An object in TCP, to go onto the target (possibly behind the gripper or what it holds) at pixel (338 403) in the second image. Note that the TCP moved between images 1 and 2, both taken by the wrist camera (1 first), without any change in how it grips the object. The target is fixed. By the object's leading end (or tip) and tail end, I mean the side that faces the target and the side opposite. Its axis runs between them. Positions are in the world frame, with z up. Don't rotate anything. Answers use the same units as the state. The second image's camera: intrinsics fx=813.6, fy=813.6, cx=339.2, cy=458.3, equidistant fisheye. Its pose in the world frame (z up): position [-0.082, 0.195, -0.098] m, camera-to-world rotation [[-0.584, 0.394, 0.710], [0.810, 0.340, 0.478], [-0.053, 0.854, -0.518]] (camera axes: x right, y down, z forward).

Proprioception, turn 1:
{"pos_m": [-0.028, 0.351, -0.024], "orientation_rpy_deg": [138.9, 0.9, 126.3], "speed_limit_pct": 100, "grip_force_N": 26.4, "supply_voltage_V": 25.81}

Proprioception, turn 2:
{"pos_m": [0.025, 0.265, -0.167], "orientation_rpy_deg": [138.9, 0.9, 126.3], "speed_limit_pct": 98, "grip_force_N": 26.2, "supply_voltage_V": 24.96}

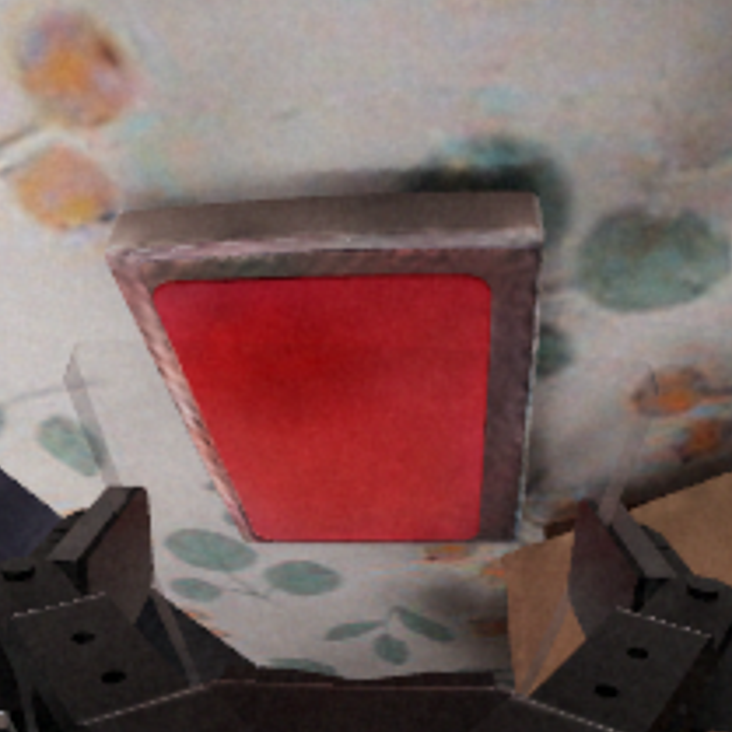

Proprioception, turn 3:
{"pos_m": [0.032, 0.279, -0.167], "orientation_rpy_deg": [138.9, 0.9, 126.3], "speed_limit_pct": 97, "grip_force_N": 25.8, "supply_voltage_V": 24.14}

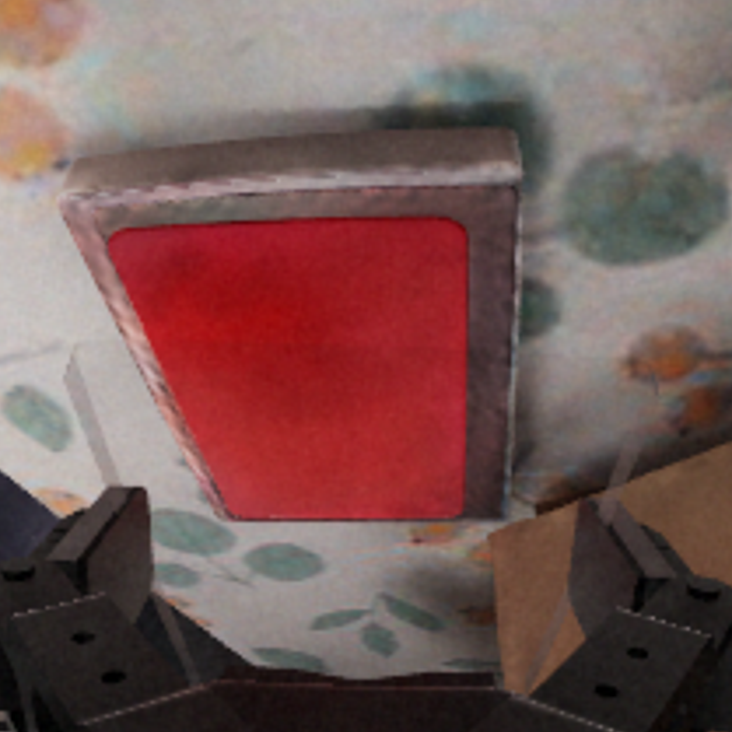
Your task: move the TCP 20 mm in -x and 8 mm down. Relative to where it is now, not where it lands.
[-0.020, 0.000, -0.008]

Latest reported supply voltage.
24.14 V

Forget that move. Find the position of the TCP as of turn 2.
[0.025, 0.265, -0.167]
